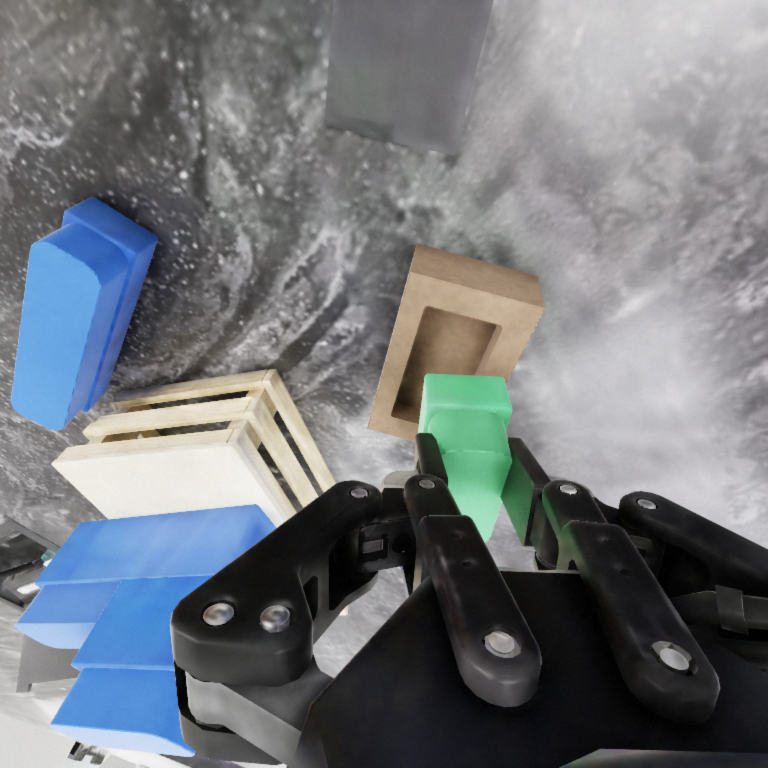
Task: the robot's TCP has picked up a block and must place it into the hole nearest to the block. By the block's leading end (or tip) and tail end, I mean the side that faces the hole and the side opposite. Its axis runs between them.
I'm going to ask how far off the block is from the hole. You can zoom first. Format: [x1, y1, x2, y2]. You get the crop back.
[260, 250, 620, 610]
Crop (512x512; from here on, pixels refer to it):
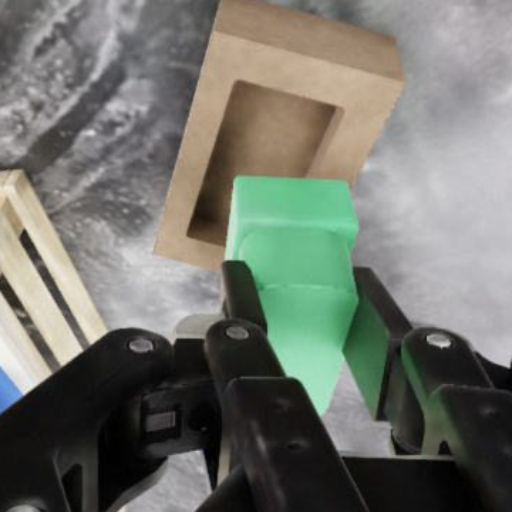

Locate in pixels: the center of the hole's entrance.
(257, 179)

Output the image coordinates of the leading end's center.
(276, 256)

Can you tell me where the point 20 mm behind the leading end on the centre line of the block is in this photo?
(282, 307)

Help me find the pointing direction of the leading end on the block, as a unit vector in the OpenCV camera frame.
[0.03, -0.65, 0.76]

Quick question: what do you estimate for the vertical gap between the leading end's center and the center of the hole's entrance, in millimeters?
15

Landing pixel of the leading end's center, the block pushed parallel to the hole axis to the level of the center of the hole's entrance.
(277, 223)

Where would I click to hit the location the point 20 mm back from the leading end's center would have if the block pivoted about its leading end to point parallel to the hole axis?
(273, 306)

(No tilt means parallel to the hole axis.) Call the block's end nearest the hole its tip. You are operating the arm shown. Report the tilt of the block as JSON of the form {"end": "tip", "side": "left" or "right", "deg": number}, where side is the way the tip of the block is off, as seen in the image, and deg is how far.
{"end": "tip", "side": "left", "deg": 7.0}

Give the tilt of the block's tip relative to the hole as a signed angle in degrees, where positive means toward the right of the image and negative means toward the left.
-7.0°

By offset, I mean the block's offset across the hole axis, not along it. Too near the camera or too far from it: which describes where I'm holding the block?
Too far from it.

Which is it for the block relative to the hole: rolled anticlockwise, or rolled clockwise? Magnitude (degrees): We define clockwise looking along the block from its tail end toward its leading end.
10.0 degrees anticlockwise
